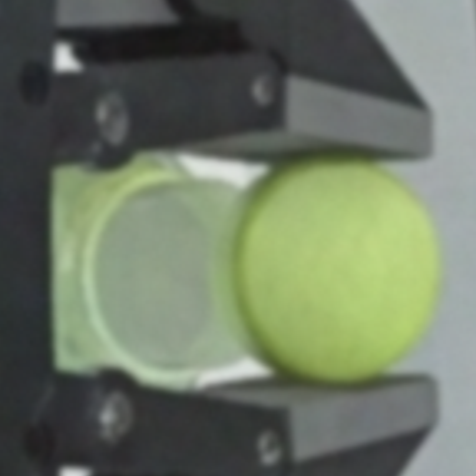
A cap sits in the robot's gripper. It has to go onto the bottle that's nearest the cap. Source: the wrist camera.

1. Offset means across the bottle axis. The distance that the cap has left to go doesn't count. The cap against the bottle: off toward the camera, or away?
away
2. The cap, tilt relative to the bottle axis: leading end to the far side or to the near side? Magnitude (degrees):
Far side, 21 degrees
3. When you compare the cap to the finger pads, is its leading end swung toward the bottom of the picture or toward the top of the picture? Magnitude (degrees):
0 degrees
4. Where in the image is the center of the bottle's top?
[211, 273]
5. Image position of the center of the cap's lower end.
[313, 270]
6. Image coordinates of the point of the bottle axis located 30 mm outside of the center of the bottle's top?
[350, 265]
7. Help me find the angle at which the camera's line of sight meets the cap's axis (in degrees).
18 degrees
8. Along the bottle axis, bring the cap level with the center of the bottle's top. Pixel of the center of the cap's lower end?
[279, 272]
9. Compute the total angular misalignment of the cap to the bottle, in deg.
21 degrees
